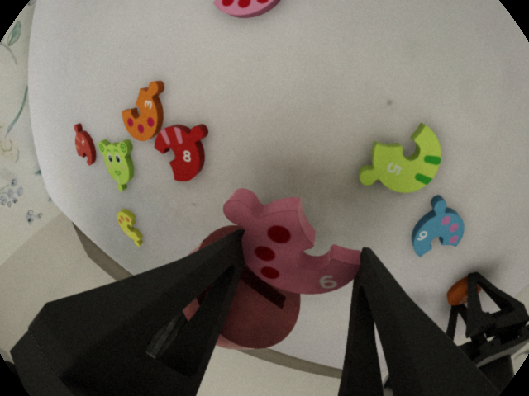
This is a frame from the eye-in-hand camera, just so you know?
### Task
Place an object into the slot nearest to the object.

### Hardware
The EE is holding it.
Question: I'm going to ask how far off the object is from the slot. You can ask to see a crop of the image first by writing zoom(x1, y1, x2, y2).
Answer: zoom(150, 150, 350, 350)
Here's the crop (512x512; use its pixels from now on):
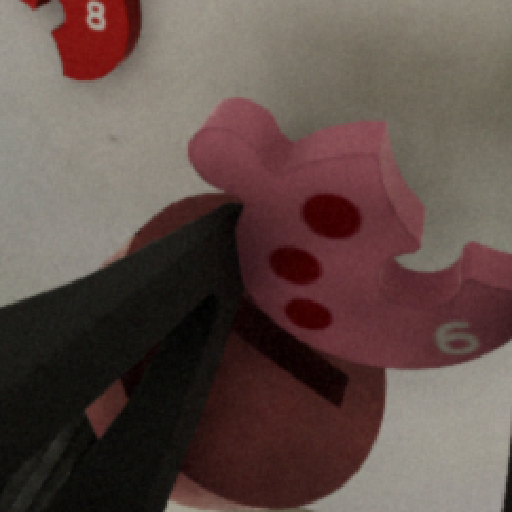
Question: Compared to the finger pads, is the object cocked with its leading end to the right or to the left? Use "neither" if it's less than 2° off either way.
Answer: left
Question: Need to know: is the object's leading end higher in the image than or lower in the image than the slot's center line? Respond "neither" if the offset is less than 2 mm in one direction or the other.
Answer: higher
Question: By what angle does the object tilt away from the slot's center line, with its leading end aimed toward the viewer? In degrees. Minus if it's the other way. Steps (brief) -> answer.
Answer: If it were straight, the object would be seen about 45° from end-on
It's seen about 44° from end-on
Its back end leans 45 - 44 = 1° toward the viewer, so its leading end points away from the viewer
So: -1
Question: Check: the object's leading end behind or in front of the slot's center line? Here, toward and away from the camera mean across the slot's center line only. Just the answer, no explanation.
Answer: in front
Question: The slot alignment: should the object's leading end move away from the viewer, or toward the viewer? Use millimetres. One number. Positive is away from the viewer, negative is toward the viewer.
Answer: 5.8
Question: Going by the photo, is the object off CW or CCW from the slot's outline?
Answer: It's off 2° CCW.
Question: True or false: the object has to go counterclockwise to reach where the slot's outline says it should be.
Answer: False.
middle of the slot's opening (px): (272, 340)
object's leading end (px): (291, 313)
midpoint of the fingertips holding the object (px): (391, 256)
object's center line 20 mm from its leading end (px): (368, 275)
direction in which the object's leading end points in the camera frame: [-0.63, 0.53, 0.56]
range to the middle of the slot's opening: 11.7 cm
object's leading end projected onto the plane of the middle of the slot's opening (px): (246, 334)
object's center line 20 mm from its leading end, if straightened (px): (368, 274)
